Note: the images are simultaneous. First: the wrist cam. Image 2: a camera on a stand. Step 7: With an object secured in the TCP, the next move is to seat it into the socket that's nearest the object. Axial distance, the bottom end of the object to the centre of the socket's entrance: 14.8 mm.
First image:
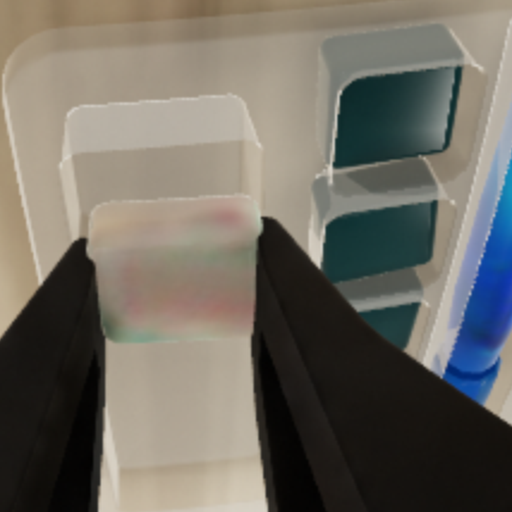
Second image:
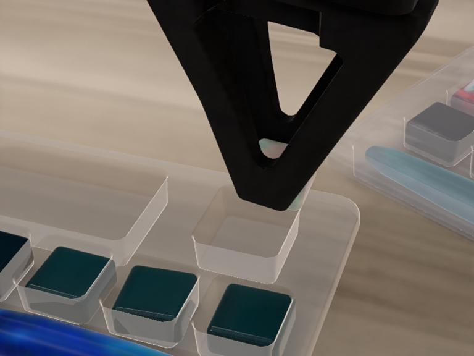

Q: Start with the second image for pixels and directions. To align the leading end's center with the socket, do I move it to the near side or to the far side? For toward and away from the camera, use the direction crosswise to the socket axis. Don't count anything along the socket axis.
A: Far side
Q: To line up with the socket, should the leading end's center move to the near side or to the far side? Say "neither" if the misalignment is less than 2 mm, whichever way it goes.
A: Far side
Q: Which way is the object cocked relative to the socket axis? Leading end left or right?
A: Left
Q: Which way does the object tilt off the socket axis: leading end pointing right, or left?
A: Left
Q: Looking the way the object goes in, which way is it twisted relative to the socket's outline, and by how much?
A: Counterclockwise, 2°
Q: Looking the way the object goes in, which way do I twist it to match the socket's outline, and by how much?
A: Clockwise, 2°
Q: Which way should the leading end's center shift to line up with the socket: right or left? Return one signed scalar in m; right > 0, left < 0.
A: -0.0088
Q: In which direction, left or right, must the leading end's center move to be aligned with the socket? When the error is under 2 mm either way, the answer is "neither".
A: Left
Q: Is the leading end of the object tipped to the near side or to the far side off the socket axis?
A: Near side
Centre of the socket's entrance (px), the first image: (165,213)
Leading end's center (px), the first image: (178,245)
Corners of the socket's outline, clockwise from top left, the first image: (56,155), (265,139), (259,261), (76,276)
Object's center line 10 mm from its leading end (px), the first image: (179,300)
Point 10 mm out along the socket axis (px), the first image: (171,264)
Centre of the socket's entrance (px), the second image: (248,219)
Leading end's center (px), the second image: (277,187)
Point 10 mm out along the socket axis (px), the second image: (247,193)
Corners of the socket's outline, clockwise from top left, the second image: (223,183), (304,199), (275,259), (188,239)
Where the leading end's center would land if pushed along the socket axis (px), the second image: (277,226)
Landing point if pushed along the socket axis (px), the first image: (167,168)
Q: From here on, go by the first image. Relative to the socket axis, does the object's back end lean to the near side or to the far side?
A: Near side
